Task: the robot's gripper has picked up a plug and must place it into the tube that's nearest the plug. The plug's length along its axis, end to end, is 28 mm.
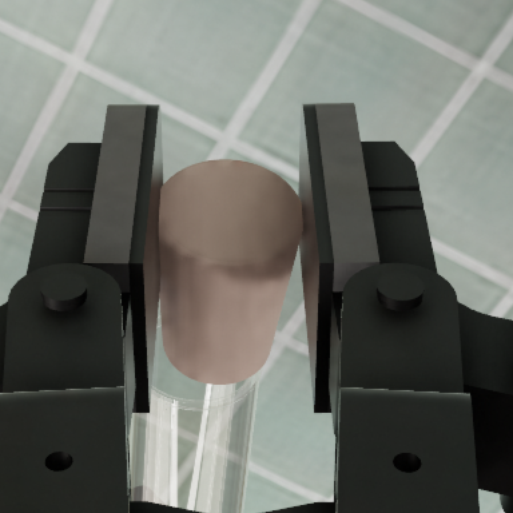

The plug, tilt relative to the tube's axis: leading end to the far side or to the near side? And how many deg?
7 deg to the far side
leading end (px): [216, 343]
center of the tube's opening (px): [195, 355]
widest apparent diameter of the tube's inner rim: 118 px
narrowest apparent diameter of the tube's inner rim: 83 px
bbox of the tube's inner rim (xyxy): [136, 315, 254, 398]
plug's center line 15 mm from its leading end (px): [223, 273]
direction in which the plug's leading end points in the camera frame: [-0.04, 0.70, 0.71]
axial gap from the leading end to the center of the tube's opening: 2 mm
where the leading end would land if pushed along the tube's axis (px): [215, 355]
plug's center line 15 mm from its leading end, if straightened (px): [224, 264]
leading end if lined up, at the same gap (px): [196, 343]
